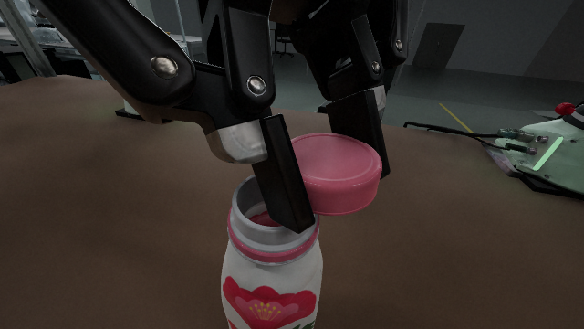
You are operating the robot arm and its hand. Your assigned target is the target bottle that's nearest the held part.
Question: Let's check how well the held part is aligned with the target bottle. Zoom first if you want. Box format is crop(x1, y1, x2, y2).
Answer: crop(180, 69, 440, 329)
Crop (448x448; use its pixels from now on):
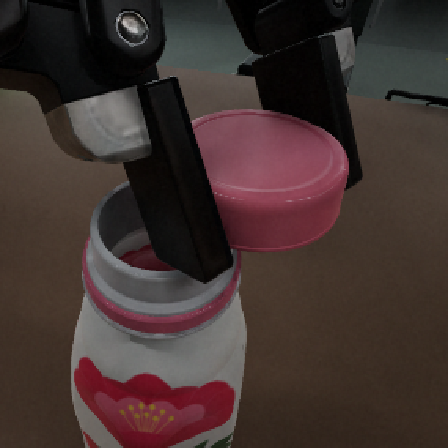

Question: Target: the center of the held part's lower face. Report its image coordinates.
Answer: (251, 188)

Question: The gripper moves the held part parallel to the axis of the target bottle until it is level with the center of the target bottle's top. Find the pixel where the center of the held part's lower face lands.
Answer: (247, 208)

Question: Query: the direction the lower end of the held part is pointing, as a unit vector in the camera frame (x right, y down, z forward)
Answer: [0.01, 0.83, 0.56]

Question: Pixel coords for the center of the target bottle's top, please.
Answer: (163, 217)

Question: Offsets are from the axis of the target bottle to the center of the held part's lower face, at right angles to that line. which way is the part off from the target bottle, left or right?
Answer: right

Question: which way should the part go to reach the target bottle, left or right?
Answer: left

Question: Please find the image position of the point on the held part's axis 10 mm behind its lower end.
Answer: (254, 153)

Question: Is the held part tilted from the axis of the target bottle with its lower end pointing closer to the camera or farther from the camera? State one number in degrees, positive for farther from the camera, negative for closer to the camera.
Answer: -1

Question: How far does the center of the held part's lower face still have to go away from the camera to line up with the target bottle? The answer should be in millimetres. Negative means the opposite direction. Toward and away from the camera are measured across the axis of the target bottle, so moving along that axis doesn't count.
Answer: -6.6
